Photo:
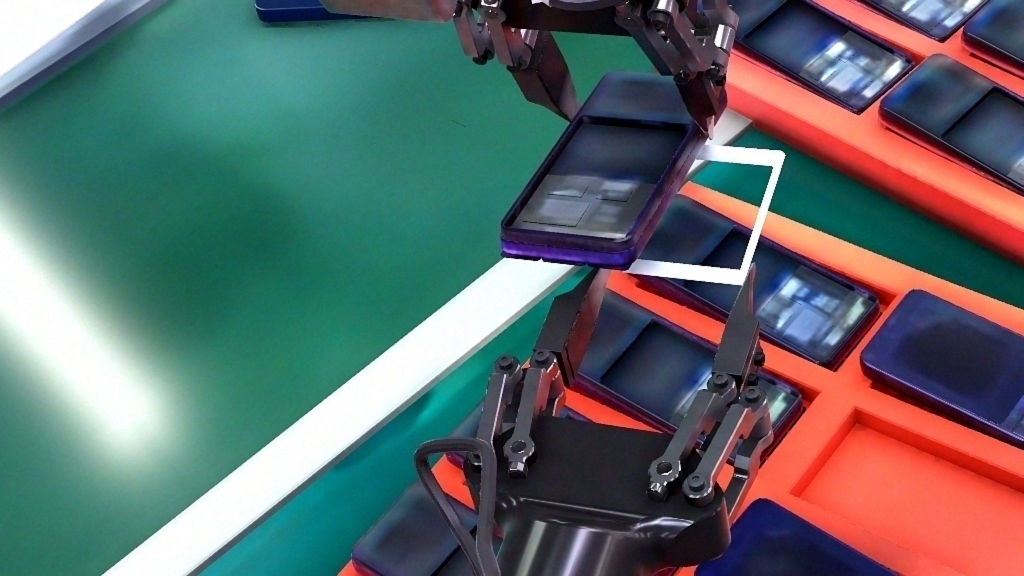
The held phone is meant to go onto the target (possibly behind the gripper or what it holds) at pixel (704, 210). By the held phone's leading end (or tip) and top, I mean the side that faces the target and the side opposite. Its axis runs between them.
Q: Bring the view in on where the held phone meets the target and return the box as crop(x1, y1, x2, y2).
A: crop(430, 0, 900, 470)
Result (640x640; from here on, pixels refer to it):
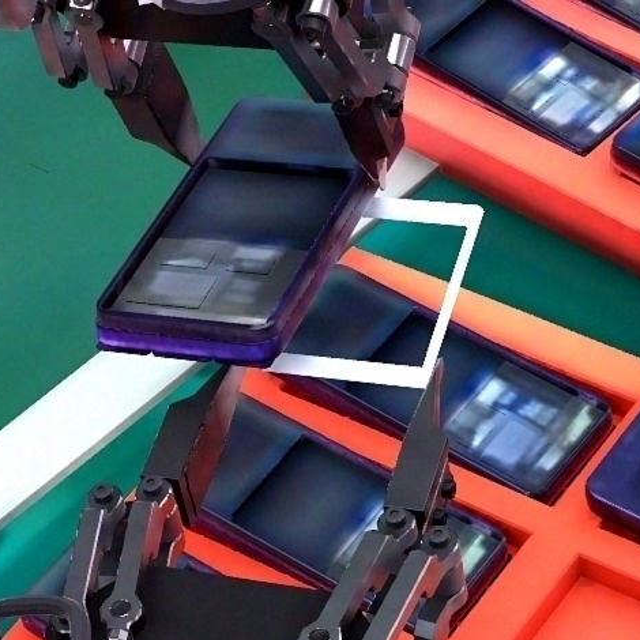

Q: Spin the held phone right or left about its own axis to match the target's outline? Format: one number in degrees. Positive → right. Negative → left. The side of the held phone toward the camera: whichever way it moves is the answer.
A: +1

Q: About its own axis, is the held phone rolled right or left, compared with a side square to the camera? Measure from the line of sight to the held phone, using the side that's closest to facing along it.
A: Left

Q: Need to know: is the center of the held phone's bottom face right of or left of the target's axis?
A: Left

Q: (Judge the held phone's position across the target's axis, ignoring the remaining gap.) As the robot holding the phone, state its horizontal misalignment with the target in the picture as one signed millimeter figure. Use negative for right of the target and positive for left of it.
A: +29.8 mm

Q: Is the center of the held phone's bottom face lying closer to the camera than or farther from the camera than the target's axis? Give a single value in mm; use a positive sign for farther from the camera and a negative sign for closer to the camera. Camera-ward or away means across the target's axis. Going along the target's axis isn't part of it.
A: +12.1

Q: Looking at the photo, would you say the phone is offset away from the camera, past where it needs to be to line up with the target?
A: Yes

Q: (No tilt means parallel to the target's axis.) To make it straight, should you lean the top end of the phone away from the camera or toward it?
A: toward

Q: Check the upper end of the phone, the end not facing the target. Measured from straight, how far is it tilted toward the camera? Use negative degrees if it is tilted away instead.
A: -12°
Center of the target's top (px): (373, 286)
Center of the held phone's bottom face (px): (258, 239)
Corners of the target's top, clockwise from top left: (324, 193), (486, 206), (427, 388), (256, 370)
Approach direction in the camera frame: [0.20, 0.67, 0.71]
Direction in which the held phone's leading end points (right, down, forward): [0.13, 0.82, 0.55]
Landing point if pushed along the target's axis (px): (266, 278)
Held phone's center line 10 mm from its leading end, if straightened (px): (252, 214)
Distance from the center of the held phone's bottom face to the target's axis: 32.2 mm
